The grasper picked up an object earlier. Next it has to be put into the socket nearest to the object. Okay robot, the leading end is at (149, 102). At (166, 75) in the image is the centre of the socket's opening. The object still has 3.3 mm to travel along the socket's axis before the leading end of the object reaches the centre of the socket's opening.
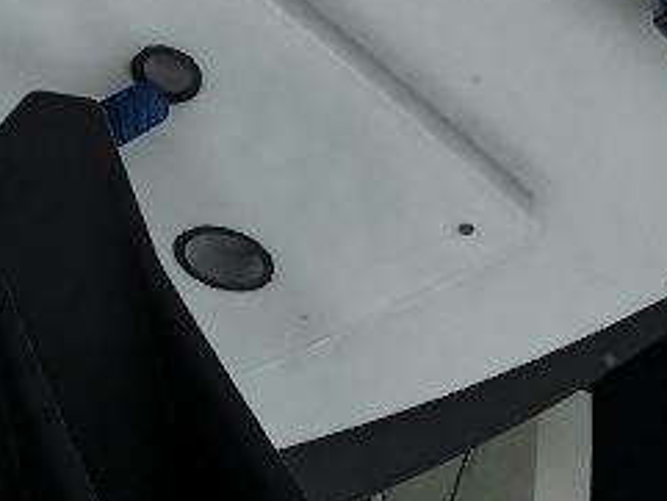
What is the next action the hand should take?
Swing the object's tail end 23° right and 9° farther from the camera, pivoting on its leading end. Shift the object 4 mm closer to the camera. Then guide it straight in.
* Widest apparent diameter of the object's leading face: 47 px
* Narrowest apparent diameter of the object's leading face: 35 px
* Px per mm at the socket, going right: 5.8
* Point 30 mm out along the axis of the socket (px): (103, 199)
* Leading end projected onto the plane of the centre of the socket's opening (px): (155, 90)
